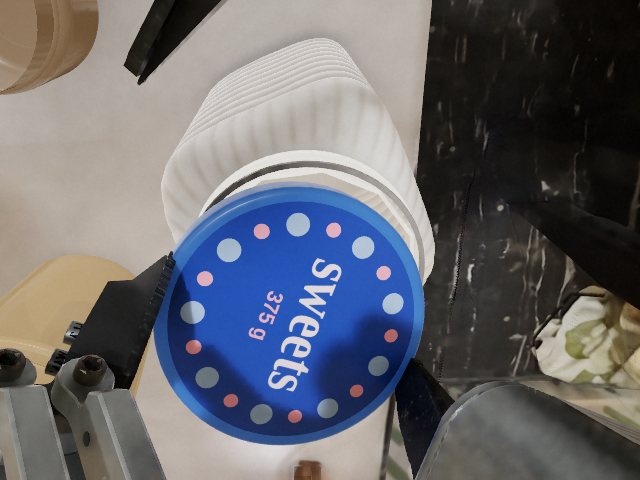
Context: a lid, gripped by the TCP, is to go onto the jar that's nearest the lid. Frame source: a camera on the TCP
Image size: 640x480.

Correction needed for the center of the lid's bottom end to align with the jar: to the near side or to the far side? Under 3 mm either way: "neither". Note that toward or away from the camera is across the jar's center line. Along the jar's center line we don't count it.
Near side

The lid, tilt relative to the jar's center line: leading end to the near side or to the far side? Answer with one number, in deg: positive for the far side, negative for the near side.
14

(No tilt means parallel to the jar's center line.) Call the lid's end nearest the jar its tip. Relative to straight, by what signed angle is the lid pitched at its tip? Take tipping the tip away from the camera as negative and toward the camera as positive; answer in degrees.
-14°

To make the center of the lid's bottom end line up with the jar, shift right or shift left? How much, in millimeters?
6.0 mm right

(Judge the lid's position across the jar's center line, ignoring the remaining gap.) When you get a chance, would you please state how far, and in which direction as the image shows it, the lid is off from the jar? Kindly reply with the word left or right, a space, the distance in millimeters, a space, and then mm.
left 6.0 mm

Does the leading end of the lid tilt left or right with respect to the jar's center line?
Left

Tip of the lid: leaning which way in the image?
Left

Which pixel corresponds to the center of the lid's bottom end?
(290, 310)

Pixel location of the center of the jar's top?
(307, 276)

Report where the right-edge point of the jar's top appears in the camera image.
(425, 272)

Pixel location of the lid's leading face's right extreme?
(413, 299)

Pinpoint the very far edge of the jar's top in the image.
(309, 369)

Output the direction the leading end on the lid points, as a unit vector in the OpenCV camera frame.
[-0.19, -0.22, 0.96]

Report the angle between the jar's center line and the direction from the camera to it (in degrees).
31

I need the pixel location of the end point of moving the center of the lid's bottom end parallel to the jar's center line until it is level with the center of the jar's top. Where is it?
(290, 289)

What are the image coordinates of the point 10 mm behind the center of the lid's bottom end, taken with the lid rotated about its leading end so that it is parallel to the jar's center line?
(291, 328)

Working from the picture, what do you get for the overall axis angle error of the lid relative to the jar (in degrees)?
16
